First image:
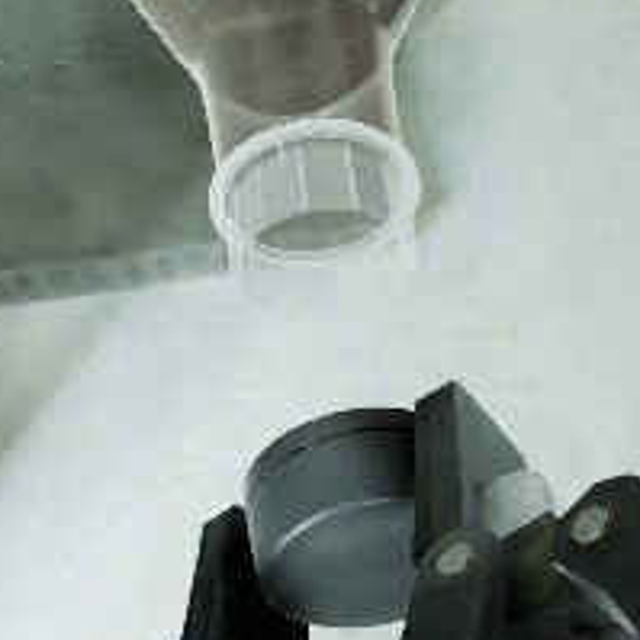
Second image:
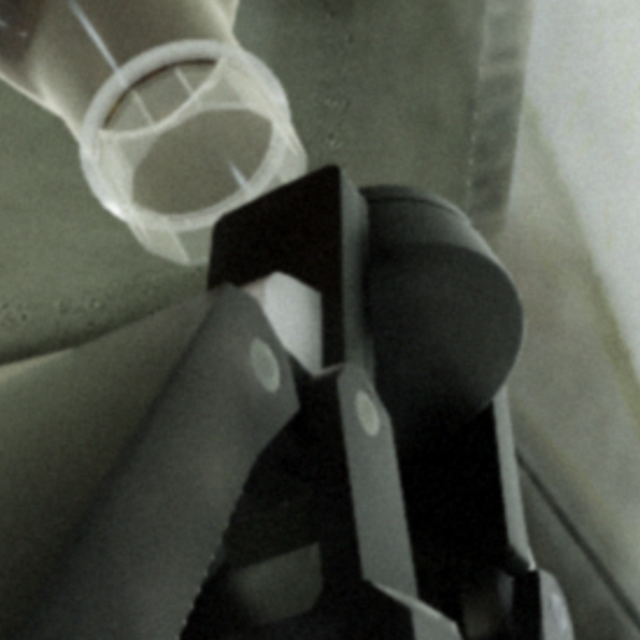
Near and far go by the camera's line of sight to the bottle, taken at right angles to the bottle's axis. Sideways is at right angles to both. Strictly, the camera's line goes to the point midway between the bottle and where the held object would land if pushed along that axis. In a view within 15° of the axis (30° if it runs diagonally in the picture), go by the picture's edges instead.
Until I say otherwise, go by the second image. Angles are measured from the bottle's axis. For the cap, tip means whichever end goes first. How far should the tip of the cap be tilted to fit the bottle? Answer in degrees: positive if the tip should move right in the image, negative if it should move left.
-4°
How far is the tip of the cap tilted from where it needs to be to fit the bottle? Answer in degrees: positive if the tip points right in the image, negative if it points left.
+4°
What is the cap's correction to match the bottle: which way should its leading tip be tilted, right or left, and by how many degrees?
Left, 4 degrees
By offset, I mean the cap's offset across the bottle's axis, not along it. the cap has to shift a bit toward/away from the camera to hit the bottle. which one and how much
toward, 4 mm
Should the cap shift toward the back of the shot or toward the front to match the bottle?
Toward the front
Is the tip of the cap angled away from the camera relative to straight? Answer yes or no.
yes
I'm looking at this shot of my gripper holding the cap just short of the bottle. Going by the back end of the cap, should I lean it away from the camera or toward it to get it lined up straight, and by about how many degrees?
Away from the camera, 6°
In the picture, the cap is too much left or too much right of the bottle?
Too much right
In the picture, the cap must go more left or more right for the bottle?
More left
